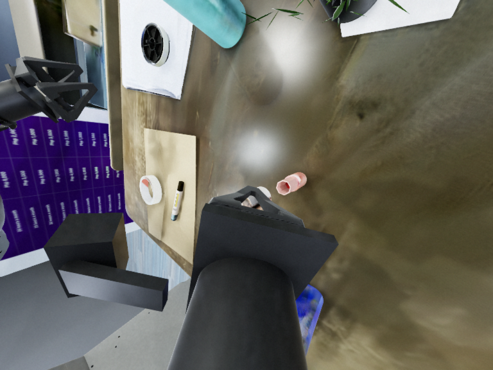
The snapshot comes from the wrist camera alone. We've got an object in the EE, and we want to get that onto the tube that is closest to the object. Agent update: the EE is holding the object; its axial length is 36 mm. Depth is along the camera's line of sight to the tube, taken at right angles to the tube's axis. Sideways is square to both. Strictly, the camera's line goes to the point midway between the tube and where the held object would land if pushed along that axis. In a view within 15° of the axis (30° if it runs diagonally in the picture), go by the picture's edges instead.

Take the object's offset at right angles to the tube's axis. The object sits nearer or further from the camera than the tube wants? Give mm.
Further, 14.0 mm.

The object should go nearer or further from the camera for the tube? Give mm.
Nearer, 14.0 mm.
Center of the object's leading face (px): (262, 196)
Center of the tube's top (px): (283, 187)
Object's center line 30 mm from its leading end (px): (246, 204)
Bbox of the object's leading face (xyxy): [254, 186, 271, 207]
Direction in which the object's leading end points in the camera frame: [0.65, -0.22, 0.73]
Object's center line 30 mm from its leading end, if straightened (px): (249, 203)
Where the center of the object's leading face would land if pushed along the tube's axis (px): (274, 190)
